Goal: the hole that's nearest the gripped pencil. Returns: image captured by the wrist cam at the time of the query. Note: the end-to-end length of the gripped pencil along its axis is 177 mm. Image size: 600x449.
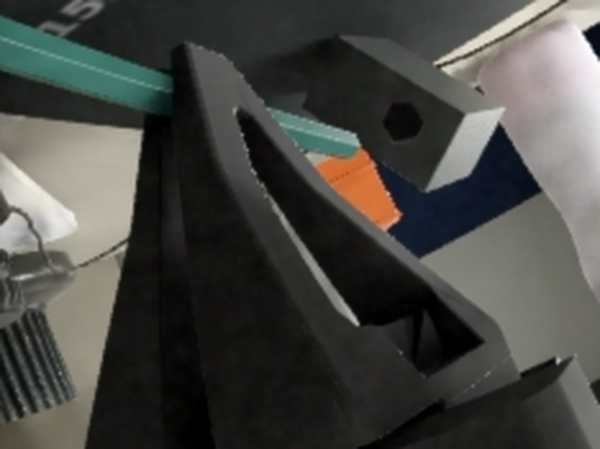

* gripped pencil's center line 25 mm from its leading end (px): (301, 134)
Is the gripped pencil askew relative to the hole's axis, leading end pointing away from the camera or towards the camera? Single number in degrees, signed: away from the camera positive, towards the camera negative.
+6
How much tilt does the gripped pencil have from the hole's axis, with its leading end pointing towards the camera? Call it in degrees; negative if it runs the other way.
-6
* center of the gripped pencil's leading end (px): (349, 146)
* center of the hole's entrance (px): (402, 122)
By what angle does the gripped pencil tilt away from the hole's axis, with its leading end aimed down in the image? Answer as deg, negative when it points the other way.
+11
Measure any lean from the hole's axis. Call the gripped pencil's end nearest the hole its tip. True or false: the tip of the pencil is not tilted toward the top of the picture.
True
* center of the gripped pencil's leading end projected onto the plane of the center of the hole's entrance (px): (389, 138)
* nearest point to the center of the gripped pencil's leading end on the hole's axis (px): (362, 128)
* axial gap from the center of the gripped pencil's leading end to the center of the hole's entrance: 0.0236 m
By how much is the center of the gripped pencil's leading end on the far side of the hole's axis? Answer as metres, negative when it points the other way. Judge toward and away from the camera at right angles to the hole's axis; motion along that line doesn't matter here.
+0.0050
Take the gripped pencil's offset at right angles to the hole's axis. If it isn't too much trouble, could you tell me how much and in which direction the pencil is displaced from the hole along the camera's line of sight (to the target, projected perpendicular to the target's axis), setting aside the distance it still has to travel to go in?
5.0 mm away from the camera
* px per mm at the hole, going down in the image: 3.4
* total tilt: 13 deg
